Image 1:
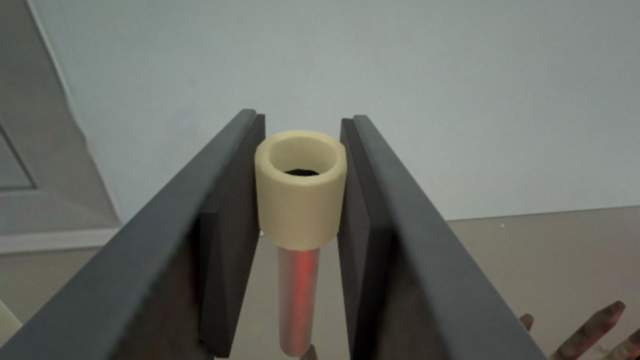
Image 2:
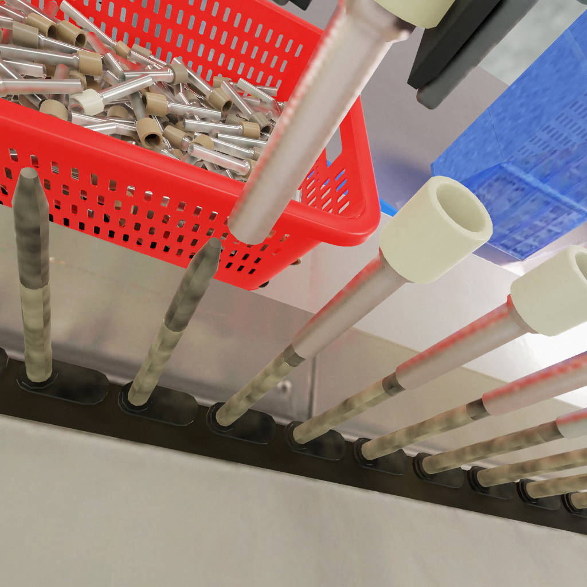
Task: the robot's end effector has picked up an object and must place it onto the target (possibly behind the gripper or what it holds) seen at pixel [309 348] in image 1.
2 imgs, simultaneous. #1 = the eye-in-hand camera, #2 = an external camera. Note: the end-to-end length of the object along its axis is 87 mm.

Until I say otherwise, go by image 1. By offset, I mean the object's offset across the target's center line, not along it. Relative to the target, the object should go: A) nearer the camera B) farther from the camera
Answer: B
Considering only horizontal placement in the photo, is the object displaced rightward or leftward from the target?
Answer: It's displaced leftward.
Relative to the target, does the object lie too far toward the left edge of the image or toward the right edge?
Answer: It lies too far toward the left edge.
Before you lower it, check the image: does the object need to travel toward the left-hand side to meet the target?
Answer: No
